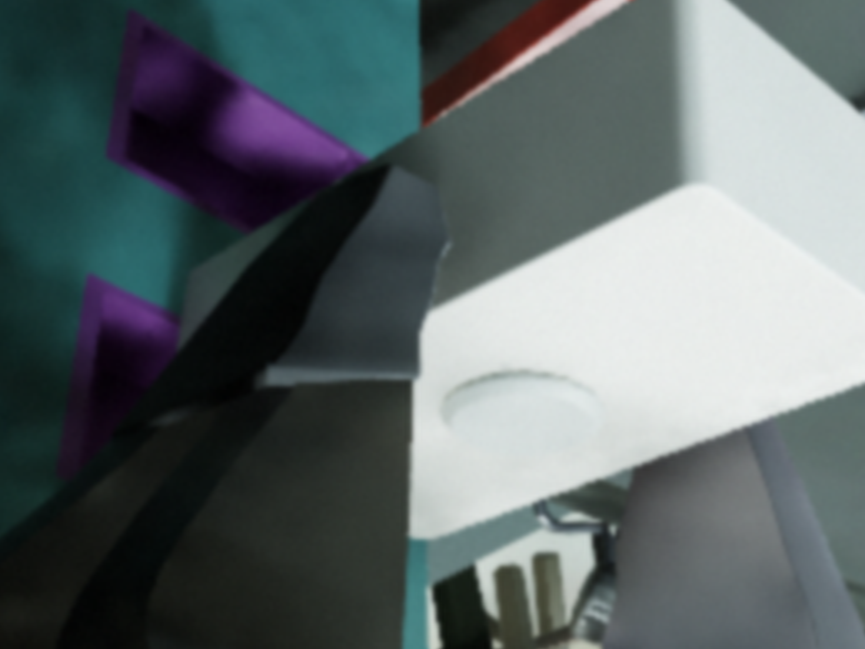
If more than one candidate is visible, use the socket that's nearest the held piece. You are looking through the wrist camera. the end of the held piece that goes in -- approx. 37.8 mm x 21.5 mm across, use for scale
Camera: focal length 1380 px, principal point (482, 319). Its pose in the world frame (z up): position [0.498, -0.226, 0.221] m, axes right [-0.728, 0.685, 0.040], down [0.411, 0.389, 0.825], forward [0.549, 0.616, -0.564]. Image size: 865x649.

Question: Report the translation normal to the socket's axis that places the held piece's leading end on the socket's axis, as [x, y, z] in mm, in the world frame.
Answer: [0.0, -6.8, 5.0]

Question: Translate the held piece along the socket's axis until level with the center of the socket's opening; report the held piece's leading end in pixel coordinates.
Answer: (286, 422)

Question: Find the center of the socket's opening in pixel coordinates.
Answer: (238, 440)

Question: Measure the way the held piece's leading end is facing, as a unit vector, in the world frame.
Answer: [0.99, 0.03, -0.10]

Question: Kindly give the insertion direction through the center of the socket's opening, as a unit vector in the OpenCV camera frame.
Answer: [-0.73, 0.41, 0.55]

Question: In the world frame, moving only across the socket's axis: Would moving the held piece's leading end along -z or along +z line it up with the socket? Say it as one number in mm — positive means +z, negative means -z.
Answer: 5

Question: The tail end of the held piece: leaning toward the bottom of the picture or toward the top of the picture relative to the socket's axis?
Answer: down

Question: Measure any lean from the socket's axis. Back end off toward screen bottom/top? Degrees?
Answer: Toward screen bottom, 3°

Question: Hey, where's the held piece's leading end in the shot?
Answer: (302, 413)

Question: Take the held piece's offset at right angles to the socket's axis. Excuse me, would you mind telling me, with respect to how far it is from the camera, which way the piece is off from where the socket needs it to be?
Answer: Too far from the camera

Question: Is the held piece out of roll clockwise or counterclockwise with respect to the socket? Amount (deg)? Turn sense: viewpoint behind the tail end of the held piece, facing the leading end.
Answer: counterclockwise, 1°

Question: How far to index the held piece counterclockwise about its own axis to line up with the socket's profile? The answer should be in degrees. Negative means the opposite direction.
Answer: -1

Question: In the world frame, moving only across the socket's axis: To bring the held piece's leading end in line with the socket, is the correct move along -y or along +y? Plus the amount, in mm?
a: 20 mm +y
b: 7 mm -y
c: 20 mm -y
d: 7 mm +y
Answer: b

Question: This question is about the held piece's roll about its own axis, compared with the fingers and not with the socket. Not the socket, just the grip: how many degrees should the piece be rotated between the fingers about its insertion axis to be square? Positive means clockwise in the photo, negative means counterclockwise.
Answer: 7°

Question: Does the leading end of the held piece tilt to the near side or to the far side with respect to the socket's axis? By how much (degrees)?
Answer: far side, 5°

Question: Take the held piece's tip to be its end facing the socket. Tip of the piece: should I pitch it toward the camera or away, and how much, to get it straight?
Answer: Toward, 5°

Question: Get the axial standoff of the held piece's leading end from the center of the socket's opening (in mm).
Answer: 3 mm

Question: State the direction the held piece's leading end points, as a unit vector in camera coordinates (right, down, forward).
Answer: [-0.71, 0.33, 0.62]
